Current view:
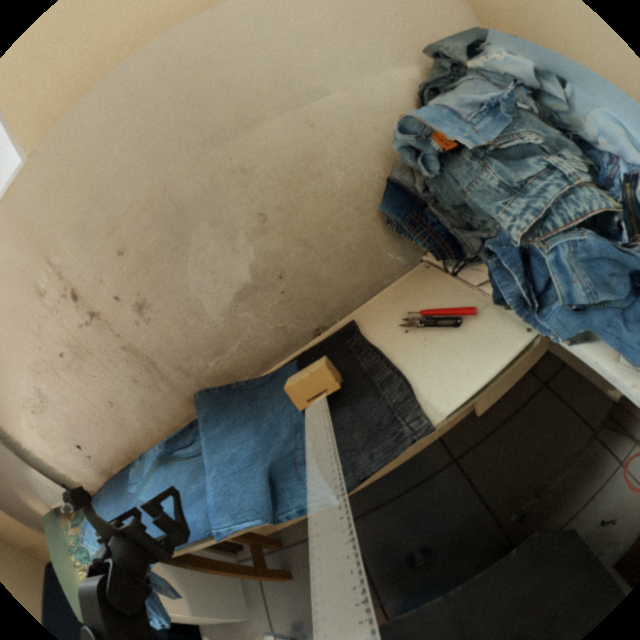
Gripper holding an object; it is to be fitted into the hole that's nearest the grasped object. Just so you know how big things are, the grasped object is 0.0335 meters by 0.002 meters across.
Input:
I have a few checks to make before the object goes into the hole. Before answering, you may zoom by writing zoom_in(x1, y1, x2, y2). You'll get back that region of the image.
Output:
zoom_in(270, 370, 370, 470)
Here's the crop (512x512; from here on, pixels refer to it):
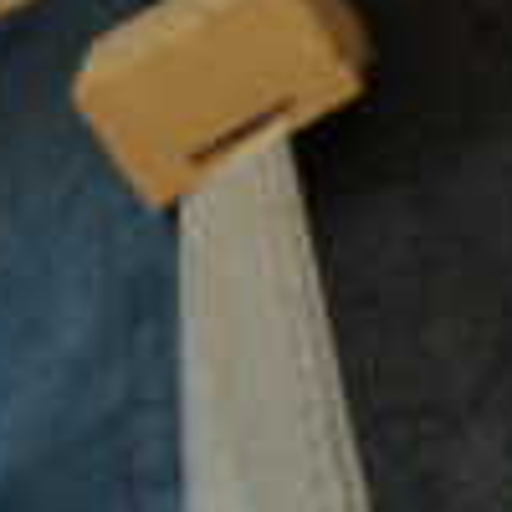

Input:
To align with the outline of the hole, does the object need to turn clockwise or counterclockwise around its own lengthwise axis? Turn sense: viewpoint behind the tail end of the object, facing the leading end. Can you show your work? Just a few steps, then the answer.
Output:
Across its leading end, its midline runs from (181, 204) to (283, 116)
Matched to the hole, that would run from (174, 196) to (291, 125)
So it's rolled about 10° counterclockwise
Answer: clockwise

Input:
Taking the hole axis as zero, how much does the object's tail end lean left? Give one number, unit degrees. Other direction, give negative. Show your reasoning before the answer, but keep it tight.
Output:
Leading end at (232, 161)
50 mm back along its center line: (242, 251)
If it were straight, that would be at (220, 251)
The difference has a component of 21.5 px right
At about 4.81 px/mm, that's 21.5 / 4.81 = 4.5 mm
Its tail end leans asin(4.5 / 50) = 5° that way, so its leading end points left
Answer: -5

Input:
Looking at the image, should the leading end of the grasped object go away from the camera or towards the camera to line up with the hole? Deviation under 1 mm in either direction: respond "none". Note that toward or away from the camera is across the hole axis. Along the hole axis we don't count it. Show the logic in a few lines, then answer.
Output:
Leading end at (232, 161), hole at (244, 131)
Gap along the axis ≈ 35.4 mm
Pushed straight in, it lands at (238, 110)
Its miss has a component of 20.1 px towards the camera
Scale that way ≈ 3.5 px/mm
Offset = 20.1 / 3.5 = 5.7 mm
Answer: away

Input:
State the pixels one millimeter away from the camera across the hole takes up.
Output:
3.5

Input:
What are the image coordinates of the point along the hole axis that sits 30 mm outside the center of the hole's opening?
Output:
(239, 175)

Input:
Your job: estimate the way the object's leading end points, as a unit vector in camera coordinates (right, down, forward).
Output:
[-0.06, -0.11, 0.99]

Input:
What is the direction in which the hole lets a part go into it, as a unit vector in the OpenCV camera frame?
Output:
[0.03, -0.11, 0.99]
